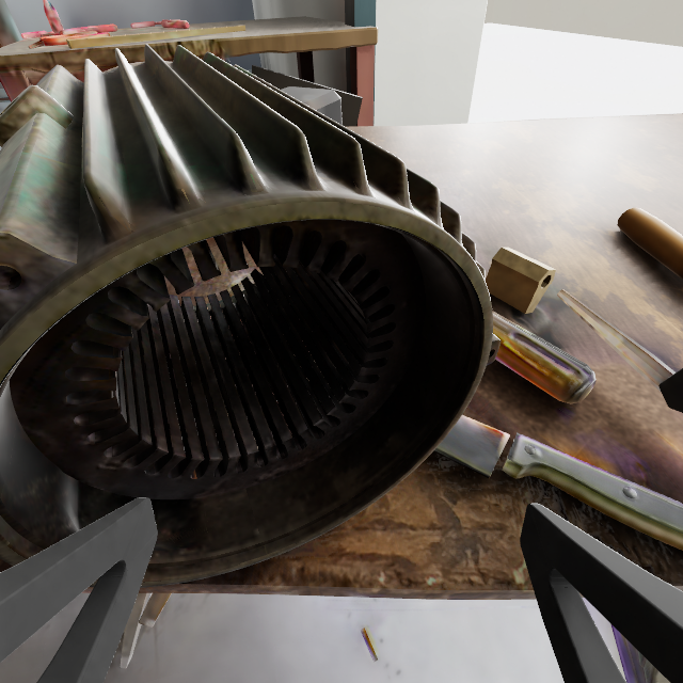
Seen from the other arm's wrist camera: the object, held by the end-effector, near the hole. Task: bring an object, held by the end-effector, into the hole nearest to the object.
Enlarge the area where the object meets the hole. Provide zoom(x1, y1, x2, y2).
zoom(520, 240, 640, 360)
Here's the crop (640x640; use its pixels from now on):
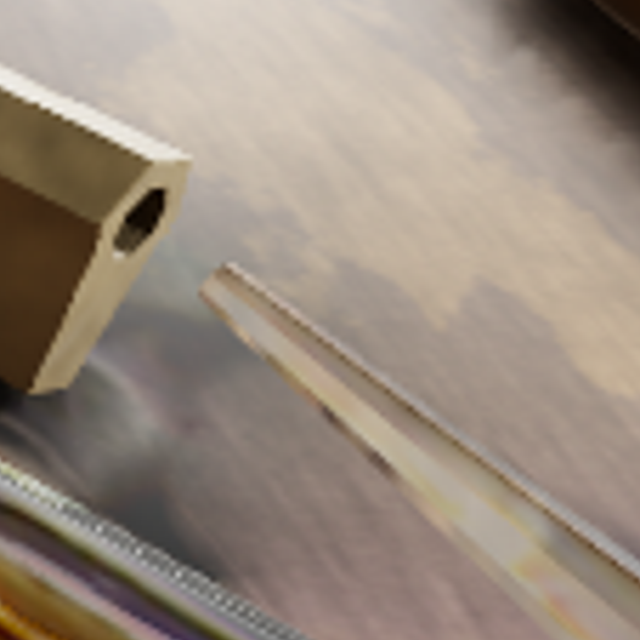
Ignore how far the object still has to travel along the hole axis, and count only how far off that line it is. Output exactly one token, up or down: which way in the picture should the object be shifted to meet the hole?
up
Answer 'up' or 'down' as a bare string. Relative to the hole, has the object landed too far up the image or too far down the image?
down
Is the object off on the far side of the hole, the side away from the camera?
No
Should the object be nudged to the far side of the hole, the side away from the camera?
Yes
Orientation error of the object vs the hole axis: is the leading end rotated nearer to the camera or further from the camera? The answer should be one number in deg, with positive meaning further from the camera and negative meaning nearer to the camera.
8
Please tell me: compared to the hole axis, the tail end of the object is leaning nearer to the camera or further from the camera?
nearer
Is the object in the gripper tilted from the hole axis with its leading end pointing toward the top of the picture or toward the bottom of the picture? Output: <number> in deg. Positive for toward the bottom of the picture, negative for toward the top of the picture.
-11
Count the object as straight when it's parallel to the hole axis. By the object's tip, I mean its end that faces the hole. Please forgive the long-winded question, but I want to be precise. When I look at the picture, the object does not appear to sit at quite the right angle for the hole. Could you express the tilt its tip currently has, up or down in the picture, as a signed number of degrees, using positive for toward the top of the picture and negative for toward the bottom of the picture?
+11°
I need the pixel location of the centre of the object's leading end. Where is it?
(217, 281)
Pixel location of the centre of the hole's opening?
(140, 223)
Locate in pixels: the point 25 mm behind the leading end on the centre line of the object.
(357, 399)
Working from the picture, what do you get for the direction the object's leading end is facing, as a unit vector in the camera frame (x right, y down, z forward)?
[-0.36, -0.68, 0.64]
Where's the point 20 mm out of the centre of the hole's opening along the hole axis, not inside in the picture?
(268, 288)
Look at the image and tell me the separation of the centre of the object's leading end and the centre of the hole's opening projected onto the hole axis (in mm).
16.9
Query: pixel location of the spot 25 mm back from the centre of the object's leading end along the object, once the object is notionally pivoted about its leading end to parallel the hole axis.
(394, 372)
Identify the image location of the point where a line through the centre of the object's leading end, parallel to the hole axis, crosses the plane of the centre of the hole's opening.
(108, 225)
